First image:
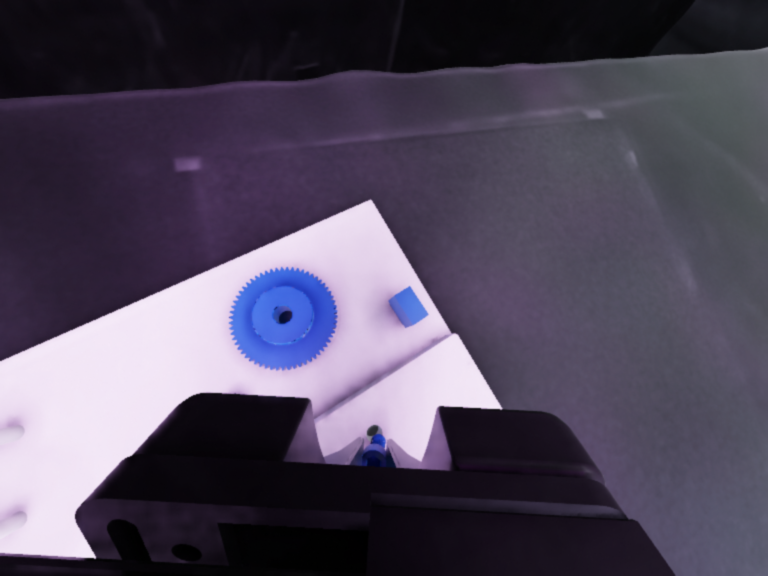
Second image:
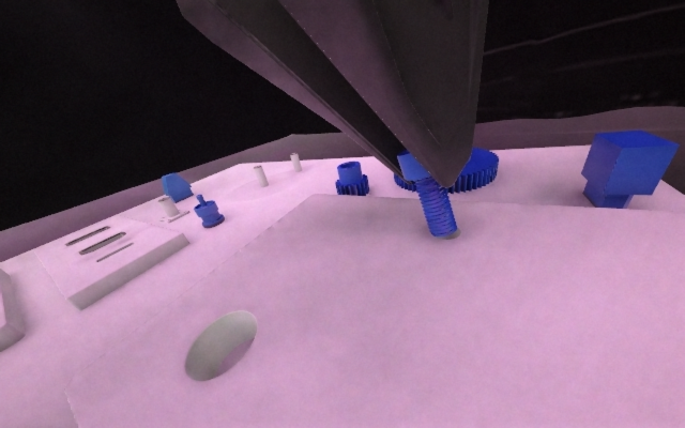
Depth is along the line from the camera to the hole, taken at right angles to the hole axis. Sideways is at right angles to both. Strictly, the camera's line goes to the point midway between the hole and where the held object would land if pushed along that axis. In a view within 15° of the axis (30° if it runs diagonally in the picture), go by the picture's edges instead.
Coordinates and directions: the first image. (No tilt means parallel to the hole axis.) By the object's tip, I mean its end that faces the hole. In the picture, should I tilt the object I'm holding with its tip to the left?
Yes
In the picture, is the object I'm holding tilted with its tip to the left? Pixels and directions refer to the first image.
No
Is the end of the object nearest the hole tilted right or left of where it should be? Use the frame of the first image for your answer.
right
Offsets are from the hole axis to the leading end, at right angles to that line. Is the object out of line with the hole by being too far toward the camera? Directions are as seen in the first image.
No
